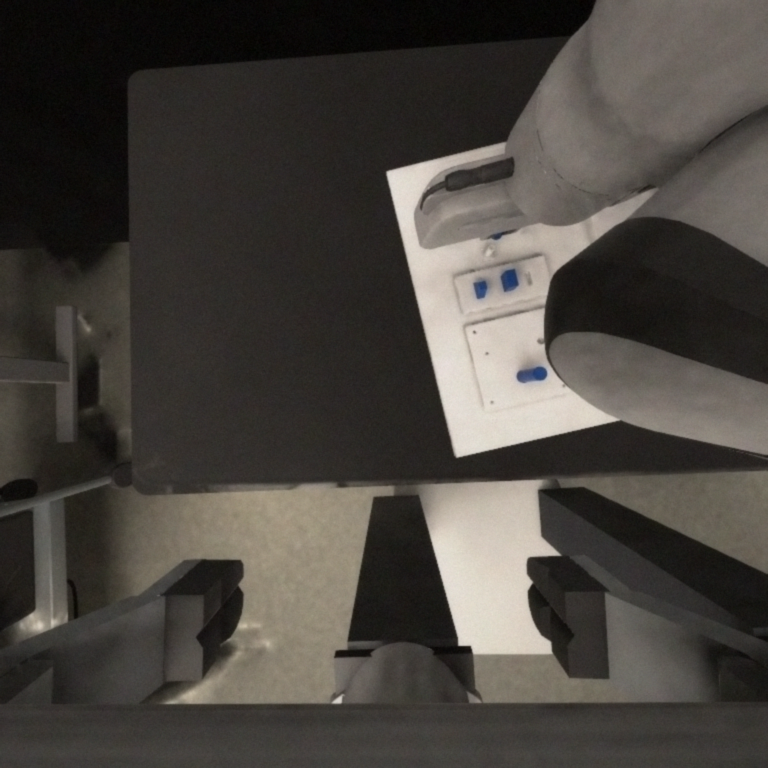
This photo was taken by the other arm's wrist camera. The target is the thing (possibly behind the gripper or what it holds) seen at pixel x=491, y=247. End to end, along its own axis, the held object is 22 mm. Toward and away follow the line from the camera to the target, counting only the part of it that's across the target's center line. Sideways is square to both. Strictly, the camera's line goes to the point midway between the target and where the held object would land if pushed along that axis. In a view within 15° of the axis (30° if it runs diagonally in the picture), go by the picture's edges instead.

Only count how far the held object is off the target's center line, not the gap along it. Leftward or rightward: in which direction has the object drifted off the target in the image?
Leftward
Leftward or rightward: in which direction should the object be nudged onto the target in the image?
Rightward
